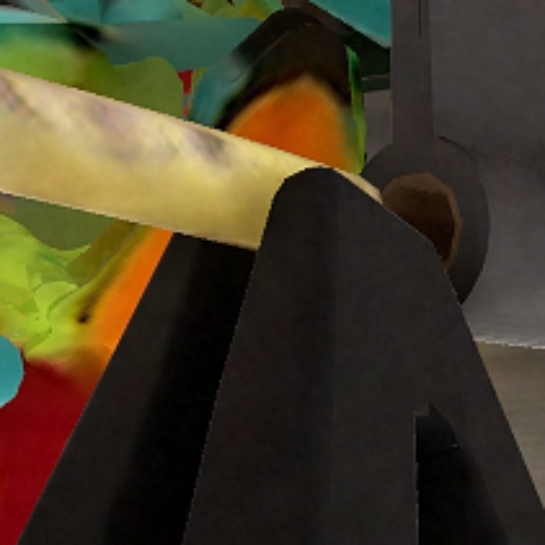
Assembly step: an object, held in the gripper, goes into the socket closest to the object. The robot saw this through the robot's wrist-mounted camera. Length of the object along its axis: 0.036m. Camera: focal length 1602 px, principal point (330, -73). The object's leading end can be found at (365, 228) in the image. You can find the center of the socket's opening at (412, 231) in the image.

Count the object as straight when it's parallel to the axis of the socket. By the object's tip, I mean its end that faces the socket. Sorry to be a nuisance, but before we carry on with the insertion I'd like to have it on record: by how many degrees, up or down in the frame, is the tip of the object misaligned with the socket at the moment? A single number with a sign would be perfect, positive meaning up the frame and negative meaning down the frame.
-3°
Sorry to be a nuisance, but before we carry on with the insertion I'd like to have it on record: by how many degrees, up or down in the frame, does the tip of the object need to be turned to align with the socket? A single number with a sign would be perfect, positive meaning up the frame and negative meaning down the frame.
+3°
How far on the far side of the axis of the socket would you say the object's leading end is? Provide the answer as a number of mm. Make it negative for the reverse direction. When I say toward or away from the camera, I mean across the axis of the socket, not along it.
-2
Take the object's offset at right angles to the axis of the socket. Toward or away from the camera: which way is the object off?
Toward the camera
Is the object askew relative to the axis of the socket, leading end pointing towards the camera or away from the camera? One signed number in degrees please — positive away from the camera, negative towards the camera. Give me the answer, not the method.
-1
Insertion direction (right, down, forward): [0.67, 0.25, 0.70]
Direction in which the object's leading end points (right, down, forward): [0.67, 0.30, 0.67]
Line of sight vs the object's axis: 43°
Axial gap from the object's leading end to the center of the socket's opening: 7 mm
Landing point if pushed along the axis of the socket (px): (431, 239)
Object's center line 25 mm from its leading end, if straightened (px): (72, 176)
